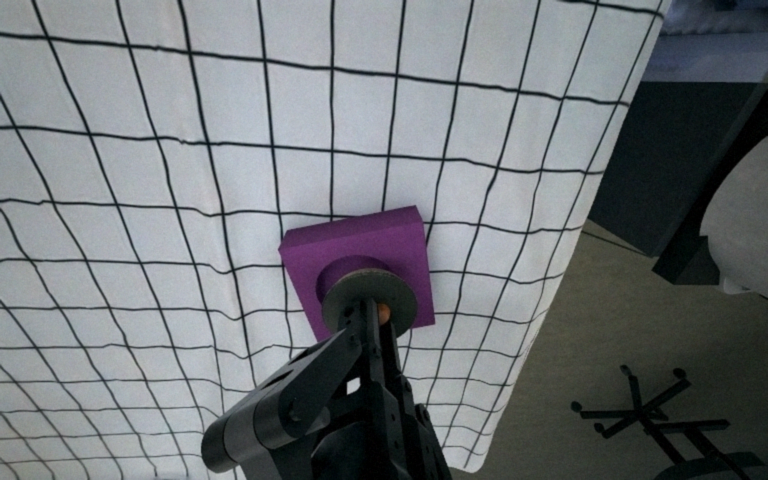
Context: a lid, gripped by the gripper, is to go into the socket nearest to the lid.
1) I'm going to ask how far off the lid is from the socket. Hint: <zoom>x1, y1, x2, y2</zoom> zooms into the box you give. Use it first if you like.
<zoom>300, 200, 470, 370</zoom>
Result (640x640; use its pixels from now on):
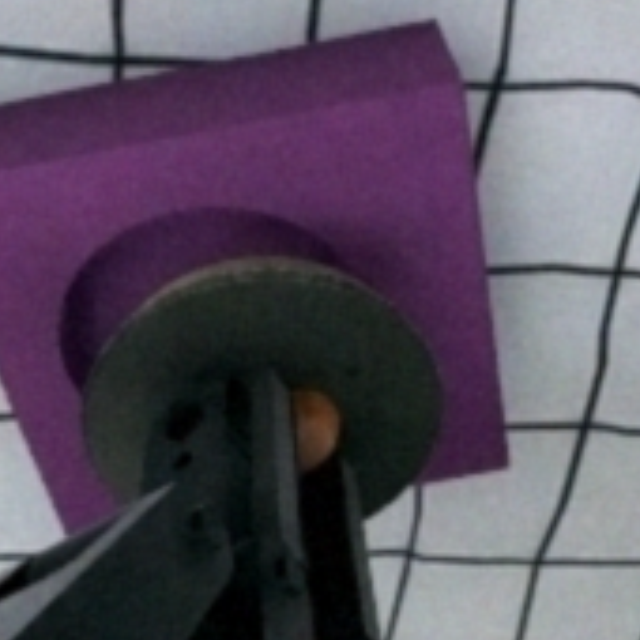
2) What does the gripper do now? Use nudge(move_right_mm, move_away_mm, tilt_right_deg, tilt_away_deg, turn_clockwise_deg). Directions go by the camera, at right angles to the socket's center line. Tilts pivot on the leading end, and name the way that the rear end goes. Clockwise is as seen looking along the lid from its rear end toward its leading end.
nudge(-8.4, 8.9, 0, 1, 0)
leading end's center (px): (262, 377)
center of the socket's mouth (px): (215, 338)
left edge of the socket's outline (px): (58, 344)
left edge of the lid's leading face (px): (110, 384)
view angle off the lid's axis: 40.6°
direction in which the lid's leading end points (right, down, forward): [-0.08, -0.48, 0.87]
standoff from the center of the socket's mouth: 22 mm
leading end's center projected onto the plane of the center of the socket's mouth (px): (258, 300)
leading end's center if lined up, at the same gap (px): (215, 417)
